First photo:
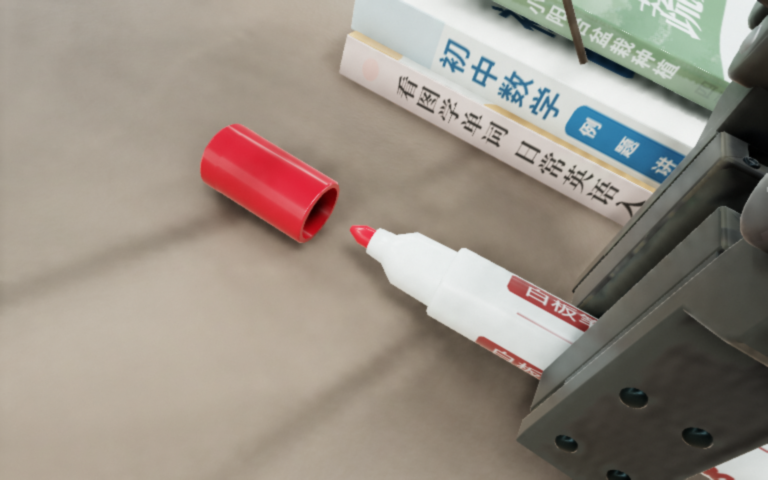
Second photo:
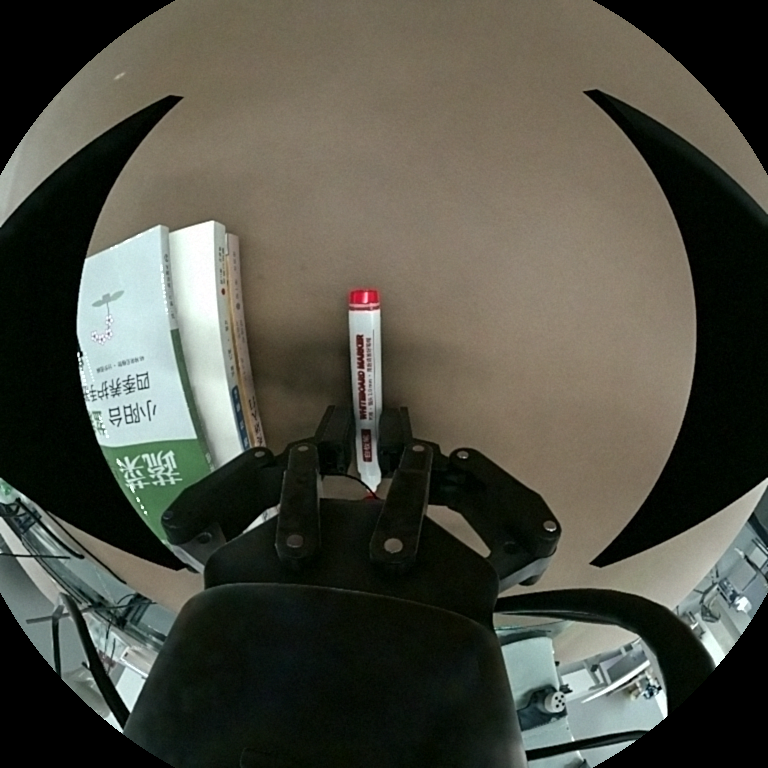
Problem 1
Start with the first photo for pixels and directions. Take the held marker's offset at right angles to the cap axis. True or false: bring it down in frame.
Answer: True
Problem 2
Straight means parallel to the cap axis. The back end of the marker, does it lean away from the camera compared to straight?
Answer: No
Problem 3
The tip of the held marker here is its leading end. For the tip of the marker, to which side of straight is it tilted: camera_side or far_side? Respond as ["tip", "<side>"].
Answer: ["tip", "far_side"]
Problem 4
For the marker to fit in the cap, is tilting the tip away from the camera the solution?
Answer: No
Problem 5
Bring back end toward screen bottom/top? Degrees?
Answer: Toward screen bottom, 2°
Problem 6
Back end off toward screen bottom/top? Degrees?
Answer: Toward screen top, 2°
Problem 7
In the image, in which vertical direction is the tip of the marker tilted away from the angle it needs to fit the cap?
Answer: Down
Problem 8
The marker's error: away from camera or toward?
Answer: Toward the camera.
